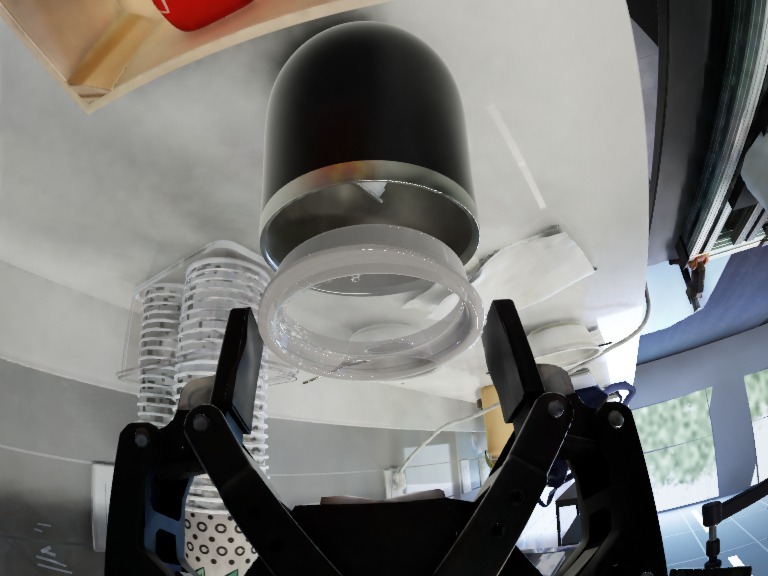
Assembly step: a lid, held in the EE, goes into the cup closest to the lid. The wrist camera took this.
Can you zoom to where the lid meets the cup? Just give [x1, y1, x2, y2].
[100, 40, 520, 460]
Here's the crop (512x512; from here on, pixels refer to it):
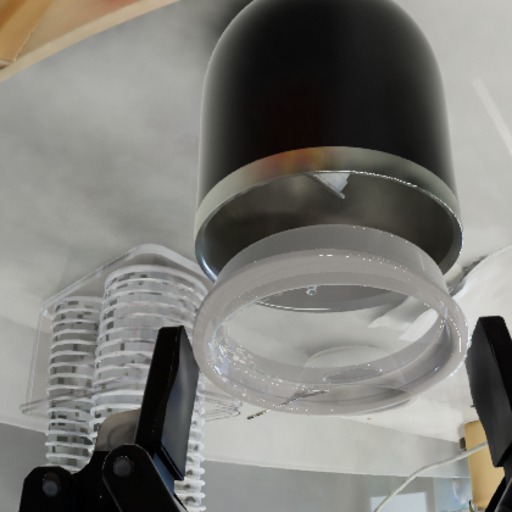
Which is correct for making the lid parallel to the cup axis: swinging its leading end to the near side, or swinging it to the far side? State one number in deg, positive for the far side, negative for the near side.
-12
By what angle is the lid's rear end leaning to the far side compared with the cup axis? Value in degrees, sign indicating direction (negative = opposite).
-12
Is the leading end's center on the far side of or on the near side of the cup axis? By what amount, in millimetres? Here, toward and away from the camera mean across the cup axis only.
12 mm to the far side
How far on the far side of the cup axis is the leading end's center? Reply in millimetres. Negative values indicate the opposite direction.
+12
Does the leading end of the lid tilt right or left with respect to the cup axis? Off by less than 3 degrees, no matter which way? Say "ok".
ok
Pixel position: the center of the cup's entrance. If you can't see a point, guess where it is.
(329, 258)
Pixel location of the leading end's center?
(330, 310)
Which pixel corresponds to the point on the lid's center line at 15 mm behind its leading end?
(333, 352)
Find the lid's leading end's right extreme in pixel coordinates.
(447, 304)
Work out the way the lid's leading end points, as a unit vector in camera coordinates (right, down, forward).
[-0.06, -0.79, 0.61]
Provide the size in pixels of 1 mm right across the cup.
3.4
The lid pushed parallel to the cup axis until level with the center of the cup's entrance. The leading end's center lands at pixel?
(329, 277)
